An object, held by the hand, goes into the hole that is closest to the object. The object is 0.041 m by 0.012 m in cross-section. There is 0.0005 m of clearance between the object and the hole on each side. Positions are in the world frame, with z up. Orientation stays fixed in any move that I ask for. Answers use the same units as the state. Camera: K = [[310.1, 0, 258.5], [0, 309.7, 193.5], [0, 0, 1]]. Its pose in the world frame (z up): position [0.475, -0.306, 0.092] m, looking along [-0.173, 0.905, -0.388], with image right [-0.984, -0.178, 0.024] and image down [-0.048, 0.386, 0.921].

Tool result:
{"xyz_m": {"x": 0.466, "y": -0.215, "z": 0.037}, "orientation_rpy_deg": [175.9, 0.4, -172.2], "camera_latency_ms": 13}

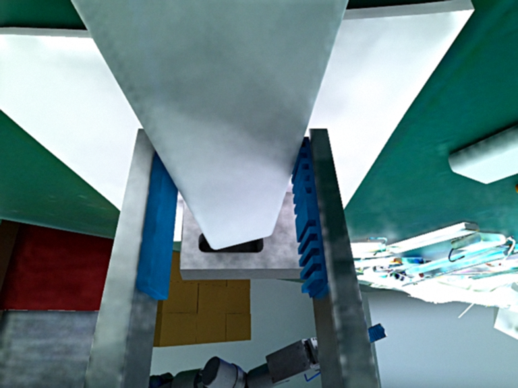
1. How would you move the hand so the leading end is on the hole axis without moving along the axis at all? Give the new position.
{"x": 0.471, "y": -0.215, "z": 0.041}
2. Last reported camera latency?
13 ms
